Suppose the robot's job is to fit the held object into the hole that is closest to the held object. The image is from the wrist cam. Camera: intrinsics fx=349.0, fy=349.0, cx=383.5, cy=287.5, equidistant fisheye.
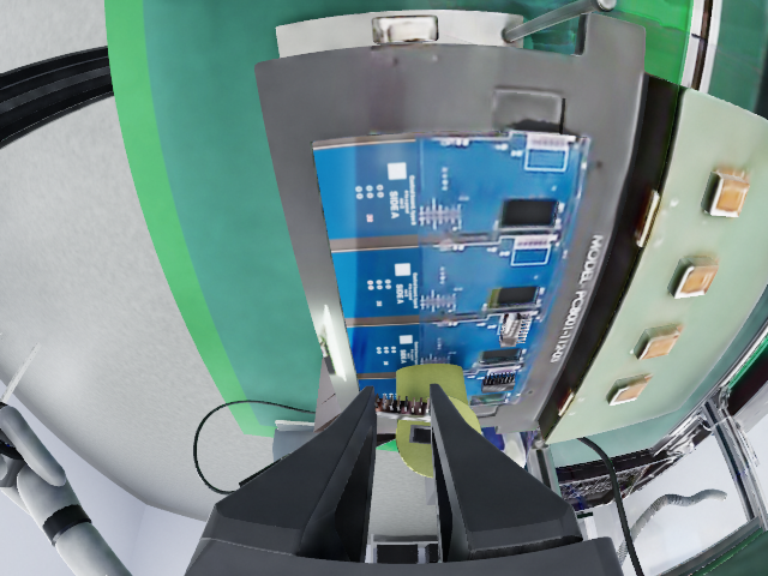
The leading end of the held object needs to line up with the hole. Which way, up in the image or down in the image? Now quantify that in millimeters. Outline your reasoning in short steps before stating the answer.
Leading end at (403, 413), hole at (439, 435)
Gap along the axis ≈ 27.8 mm
Pushed straight in, it lands at (404, 423)
Its miss has a component of 13.6 px up in the image
Scale that way ≈ 2.15 px/mm
Offset = 13.6 / 2.15 = 6.3 mm
=> 6.3 mm down
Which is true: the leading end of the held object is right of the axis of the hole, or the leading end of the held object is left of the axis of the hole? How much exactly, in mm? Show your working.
Leading end at (403, 413), hole at (439, 435)
Gap along the axis ≈ 27.8 mm
Pushed straight in, it lands at (404, 423)
Its miss has a component of 34.5 px left
Scale that way ≈ 2.22 px/mm
Offset = 34.5 / 2.22 = 15.5 mm
=> 15.5 mm left
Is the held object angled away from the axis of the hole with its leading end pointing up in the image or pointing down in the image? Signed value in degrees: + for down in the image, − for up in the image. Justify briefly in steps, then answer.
Leading end at (403, 413)
10 mm back along its center line: (402, 405)
If it were straight, that would be at (403, 408)
The difference has a component of 3.0 px up in the image
At about 2.75 px/mm, that's 3.0 / 2.75 = 1.1 mm
Its rear end leans asin(1.1 / 10) = 6° that way, so its leading end points down in the image
=> 6
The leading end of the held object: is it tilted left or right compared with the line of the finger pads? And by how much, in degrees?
1 degree left
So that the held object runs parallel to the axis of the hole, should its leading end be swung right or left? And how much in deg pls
2 degrees left
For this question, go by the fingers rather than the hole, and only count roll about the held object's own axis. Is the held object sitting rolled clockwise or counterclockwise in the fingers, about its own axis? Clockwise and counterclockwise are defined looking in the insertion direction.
clockwise
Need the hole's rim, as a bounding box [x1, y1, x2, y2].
[412, 425, 464, 445]
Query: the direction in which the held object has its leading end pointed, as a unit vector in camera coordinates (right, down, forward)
[0.09, 0.59, 0.80]
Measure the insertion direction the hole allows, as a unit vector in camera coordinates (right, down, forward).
[0.06, 0.50, 0.86]
